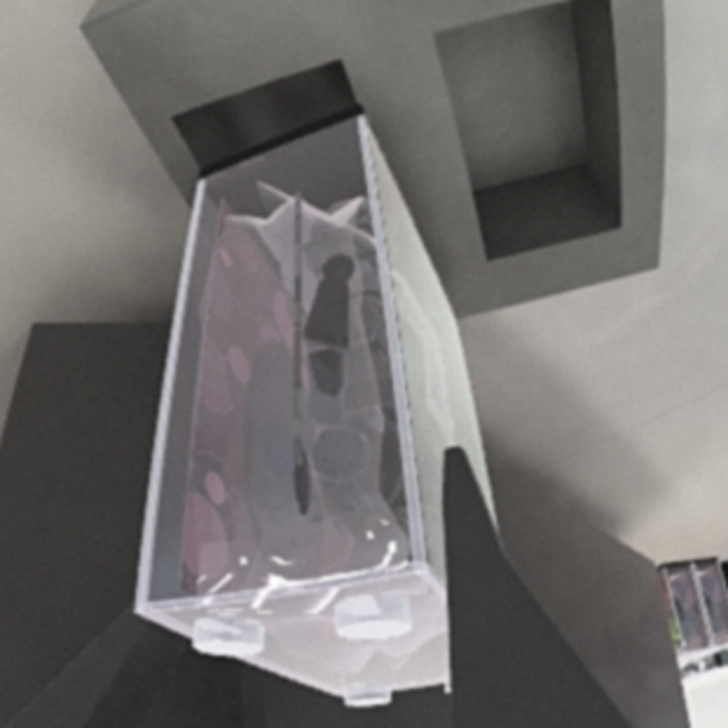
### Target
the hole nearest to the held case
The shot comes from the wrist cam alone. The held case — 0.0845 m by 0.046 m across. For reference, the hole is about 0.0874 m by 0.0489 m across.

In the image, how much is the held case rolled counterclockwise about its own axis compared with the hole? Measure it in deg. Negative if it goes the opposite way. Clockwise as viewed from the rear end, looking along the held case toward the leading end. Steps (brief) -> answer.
Across its leading end, its midline runs from (271, 272) to (416, 222)
Matched to the hole, that would run from (268, 268) to (417, 227)
So it's rolled about 5° counterclockwise
So: 5

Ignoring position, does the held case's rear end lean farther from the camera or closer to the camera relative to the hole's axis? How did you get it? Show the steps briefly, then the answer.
Leading end at (341, 248)
50 mm back along its center line: (352, 386)
If it were straight, that would be at (354, 389)
The difference has a component of 3.8 px closer to the camera
At about 2.34 px/mm, that's 3.8 / 2.34 = 1.6 mm
Its rear end leans asin(1.6 / 50) = 2° that way, so its leading end points farther from the camera
So: Closer

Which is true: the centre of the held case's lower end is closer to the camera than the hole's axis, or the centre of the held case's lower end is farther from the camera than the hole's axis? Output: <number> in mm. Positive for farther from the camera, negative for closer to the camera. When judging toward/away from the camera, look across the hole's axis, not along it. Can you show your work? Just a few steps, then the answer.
Leading end at (341, 248), hole at (308, 205)
Gap along the axis ≈ 14.2 mm
Pushed straight in, it lands at (339, 216)
Its miss has a component of 13.2 px farther from the camera
Scale that way ≈ 2.5 px/mm
Offset = 13.2 / 2.5 = 5.3 mm
So: 5.3

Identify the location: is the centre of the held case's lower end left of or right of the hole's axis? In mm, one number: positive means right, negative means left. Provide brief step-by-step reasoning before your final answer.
Leading end at (341, 248), hole at (308, 205)
Gap along the axis ≈ 14.2 mm
Pushed straight in, it lands at (339, 216)
Its miss has a component of 30.0 px right
Scale that way ≈ 3.28 px/mm
Offset = 30.0 / 3.28 = 9.1 mm
So: 9.1
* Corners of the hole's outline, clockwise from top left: (170, 117), (341, 58), (418, 279), (284, 313)
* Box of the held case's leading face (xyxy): [200, 103, 455, 353]
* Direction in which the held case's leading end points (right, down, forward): [-0.02, -0.73, 0.68]
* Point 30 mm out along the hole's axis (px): (311, 276)
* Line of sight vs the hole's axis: 39 deg
